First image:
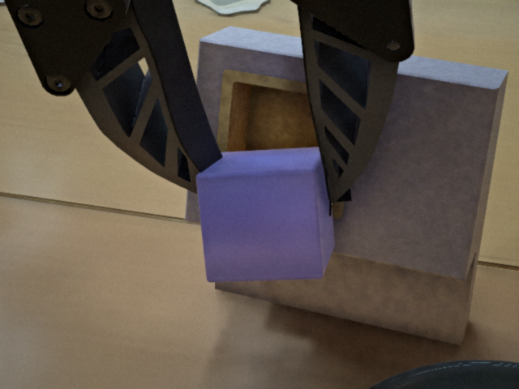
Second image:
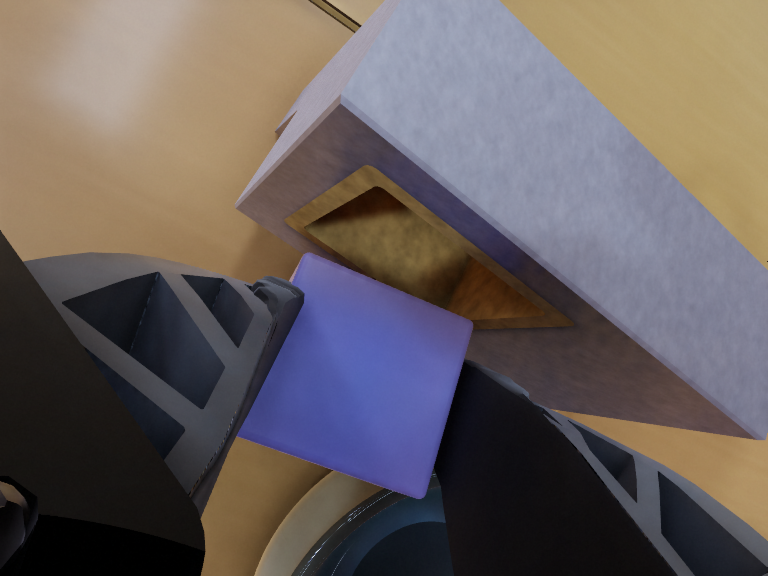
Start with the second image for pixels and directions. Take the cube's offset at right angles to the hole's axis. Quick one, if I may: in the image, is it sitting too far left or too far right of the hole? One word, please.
left
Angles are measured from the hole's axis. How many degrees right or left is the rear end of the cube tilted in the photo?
8.5° right.
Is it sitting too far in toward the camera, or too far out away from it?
Too far out away from it
